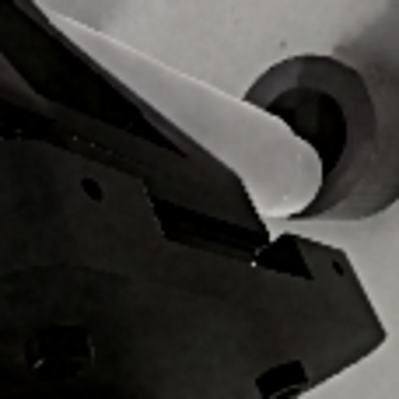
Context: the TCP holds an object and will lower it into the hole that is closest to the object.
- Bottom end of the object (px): (288, 177)
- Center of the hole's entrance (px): (300, 136)
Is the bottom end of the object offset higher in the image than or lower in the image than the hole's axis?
Lower
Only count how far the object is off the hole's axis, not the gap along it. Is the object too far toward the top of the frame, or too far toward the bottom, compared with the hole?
Too far toward the bottom
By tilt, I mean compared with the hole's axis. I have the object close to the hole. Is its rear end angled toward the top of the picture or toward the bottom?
Top
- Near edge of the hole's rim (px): (345, 141)
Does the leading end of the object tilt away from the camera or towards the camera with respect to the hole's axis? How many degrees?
0°
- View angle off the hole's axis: 29°
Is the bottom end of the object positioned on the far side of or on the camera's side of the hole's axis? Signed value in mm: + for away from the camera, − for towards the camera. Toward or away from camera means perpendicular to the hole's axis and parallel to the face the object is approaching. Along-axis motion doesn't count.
-0.9
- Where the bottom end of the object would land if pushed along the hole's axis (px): (294, 178)
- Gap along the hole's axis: 4.3 mm
